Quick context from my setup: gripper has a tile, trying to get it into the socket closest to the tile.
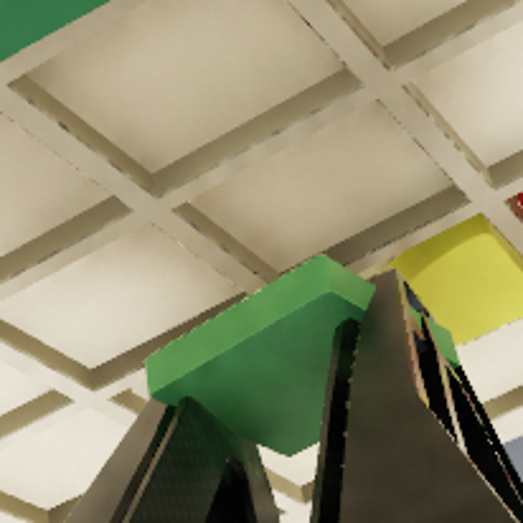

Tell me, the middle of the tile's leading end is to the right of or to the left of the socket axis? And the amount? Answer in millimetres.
Left, 7.4 mm
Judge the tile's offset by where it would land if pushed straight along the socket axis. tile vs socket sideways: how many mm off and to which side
7.4 mm, left
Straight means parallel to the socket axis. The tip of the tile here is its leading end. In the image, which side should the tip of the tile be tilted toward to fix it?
Left
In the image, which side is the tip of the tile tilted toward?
Right
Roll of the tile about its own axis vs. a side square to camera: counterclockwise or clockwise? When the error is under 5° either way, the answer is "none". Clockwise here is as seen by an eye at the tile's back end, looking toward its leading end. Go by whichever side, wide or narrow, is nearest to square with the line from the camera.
Counterclockwise
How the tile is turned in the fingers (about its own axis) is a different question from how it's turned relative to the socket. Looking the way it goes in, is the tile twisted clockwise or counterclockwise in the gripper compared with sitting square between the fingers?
It's twisted counterclockwise in the gripper.
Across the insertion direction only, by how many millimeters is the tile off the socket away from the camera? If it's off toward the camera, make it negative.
+1.4 mm
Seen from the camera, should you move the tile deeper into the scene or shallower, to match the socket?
Shallower
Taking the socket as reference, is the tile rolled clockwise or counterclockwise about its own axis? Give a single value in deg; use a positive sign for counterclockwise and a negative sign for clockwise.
9
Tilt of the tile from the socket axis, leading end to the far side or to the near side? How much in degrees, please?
Far side, 2°
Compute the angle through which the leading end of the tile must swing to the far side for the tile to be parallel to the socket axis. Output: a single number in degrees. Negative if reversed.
-2
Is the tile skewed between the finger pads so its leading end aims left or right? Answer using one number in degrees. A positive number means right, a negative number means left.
0
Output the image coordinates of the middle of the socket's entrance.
(327, 205)
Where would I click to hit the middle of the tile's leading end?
(299, 344)
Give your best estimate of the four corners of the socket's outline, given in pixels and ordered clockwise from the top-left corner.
(172, 209), (377, 99), (471, 202), (285, 295)
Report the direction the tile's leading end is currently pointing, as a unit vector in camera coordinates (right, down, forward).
[-0.16, -0.78, 0.61]
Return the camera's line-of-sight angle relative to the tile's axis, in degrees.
59°
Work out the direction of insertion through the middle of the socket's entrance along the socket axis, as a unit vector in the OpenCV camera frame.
[-0.22, -0.79, 0.58]
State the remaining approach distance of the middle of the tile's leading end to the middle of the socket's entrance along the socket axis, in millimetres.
15.7 mm
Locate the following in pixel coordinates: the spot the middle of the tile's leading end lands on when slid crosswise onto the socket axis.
(362, 319)
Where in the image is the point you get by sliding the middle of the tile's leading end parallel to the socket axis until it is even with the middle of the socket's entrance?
(268, 230)
